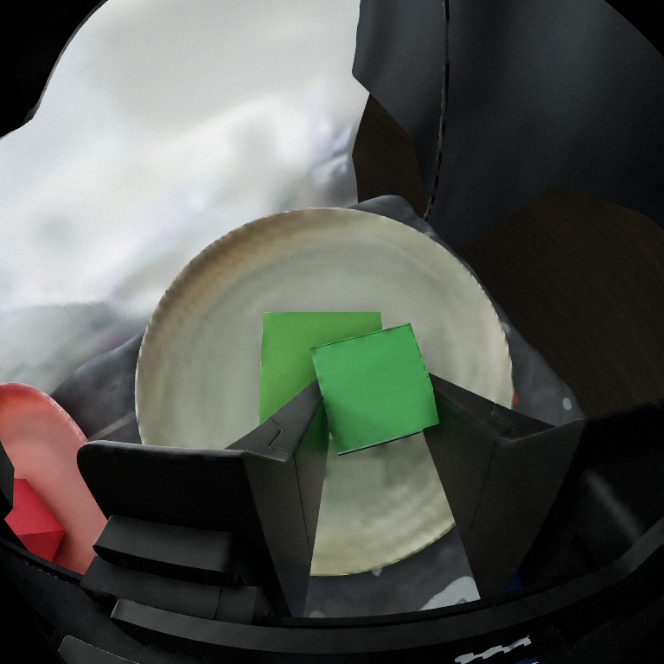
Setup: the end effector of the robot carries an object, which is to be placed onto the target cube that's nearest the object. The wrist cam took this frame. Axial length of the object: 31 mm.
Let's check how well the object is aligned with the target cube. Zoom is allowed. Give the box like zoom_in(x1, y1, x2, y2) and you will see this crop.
zoom_in(150, 254, 560, 664)
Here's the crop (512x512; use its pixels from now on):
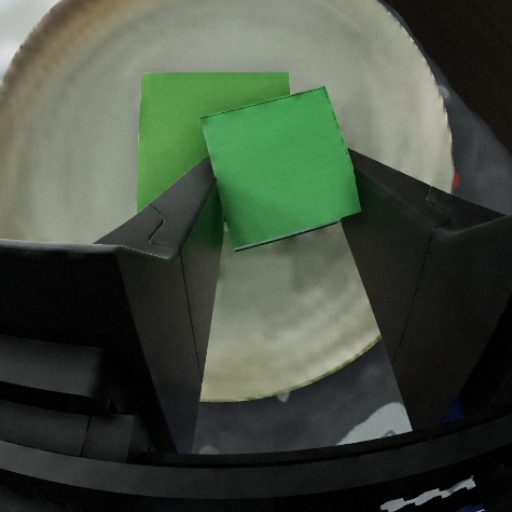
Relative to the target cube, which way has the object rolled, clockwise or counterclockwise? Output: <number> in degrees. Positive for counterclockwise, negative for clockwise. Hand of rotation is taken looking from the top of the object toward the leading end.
13.3
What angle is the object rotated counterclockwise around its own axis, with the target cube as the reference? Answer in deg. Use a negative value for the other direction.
13.3
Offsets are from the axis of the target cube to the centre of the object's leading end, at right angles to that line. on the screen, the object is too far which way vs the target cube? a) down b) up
a
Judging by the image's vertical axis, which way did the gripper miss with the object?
Down
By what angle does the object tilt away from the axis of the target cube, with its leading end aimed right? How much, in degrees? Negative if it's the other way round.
2.8
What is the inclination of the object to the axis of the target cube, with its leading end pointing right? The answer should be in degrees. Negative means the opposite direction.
2.8
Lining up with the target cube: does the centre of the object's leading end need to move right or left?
left
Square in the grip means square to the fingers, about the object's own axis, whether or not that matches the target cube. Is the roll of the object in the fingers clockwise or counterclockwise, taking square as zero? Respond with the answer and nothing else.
counterclockwise
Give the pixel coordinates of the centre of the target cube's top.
(215, 143)
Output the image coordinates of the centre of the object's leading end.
(273, 187)
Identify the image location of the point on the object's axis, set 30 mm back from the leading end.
(282, 163)
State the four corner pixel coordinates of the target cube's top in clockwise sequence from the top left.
(142, 72), (289, 70), (298, 220), (134, 221)
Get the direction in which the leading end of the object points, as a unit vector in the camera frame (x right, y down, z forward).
[0.03, 0.38, 0.92]
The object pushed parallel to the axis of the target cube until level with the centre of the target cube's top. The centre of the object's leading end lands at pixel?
(271, 190)
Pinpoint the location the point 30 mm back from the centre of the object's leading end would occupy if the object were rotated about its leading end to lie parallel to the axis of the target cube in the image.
(289, 165)
